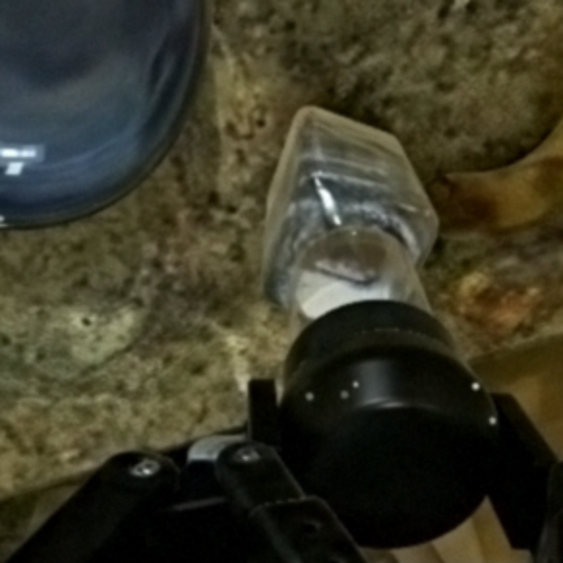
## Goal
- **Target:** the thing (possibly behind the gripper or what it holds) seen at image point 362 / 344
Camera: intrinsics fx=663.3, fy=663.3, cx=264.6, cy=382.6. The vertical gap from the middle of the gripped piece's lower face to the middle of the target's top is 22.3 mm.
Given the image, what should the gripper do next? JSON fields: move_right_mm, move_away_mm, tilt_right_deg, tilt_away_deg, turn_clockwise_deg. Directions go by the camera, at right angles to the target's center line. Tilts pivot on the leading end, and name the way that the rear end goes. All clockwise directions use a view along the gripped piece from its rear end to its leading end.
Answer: {"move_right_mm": -0.5, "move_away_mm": 3.0, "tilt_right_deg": 0, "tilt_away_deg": -1, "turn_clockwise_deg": 0}
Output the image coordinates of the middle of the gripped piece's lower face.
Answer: (370, 377)
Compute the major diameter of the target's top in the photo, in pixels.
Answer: 142 px
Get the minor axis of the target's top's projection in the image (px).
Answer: 119 px
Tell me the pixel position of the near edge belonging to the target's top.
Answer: (351, 281)
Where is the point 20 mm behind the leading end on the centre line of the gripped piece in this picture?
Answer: (379, 423)
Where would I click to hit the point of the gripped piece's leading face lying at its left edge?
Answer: (284, 392)
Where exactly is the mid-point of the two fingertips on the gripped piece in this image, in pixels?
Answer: (373, 413)
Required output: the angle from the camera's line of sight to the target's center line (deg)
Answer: 32°
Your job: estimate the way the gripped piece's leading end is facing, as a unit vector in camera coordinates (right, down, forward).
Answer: [0.02, -0.58, 0.82]
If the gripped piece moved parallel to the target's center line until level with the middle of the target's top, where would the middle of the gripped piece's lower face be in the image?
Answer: (362, 335)
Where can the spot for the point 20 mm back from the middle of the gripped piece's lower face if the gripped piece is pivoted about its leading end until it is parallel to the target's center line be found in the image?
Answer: (378, 422)
